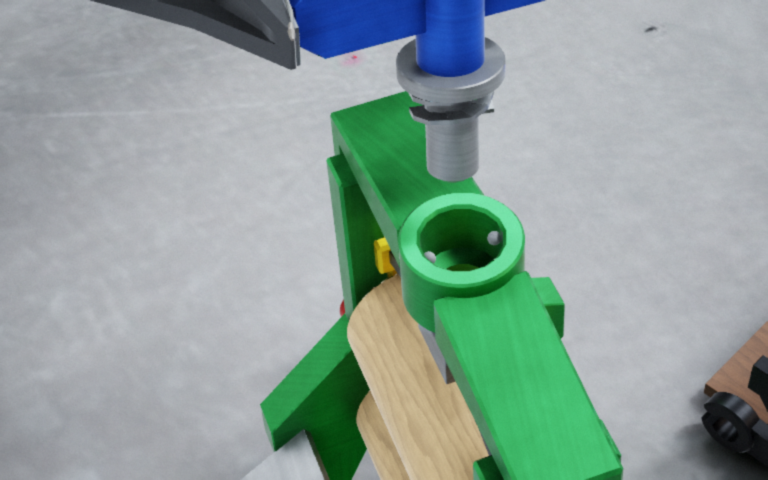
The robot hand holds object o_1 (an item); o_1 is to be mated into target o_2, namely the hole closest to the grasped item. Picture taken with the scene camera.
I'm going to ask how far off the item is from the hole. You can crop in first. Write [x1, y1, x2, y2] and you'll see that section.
[320, 0, 710, 390]
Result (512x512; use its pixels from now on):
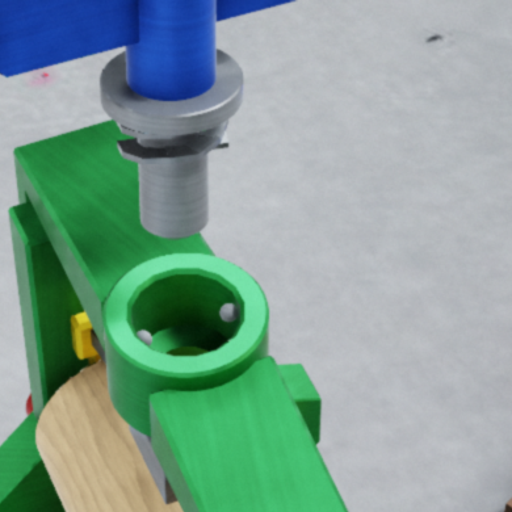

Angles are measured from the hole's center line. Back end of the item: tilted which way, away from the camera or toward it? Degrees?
Away from the camera, 11°

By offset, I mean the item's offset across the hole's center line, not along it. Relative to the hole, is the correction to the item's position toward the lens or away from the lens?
Toward the lens

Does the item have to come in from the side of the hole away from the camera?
Yes

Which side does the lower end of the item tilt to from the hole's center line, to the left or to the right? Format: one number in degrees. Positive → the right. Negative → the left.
-1

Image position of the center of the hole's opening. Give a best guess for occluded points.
(186, 311)

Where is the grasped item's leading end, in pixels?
(174, 224)

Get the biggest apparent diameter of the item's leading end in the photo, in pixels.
68

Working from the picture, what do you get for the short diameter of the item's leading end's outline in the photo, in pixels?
40

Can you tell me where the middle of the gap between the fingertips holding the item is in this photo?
(193, 14)

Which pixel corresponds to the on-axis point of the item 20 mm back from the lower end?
(172, 129)

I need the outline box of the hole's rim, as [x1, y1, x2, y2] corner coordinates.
[130, 270, 241, 353]

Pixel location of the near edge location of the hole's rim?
(187, 354)

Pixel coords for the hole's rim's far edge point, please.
(184, 270)

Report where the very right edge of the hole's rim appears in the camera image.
(242, 309)

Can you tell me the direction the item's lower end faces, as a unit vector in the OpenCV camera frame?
[0.04, 0.79, 0.62]

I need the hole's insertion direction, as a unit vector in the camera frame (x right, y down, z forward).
[0.06, 0.66, 0.75]

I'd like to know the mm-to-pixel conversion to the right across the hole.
5.6

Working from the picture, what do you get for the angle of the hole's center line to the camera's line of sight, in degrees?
41

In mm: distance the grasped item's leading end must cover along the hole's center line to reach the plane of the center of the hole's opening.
18.0 mm

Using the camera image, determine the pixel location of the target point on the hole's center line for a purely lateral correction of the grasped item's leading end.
(183, 243)

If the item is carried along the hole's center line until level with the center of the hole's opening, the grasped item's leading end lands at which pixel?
(177, 293)
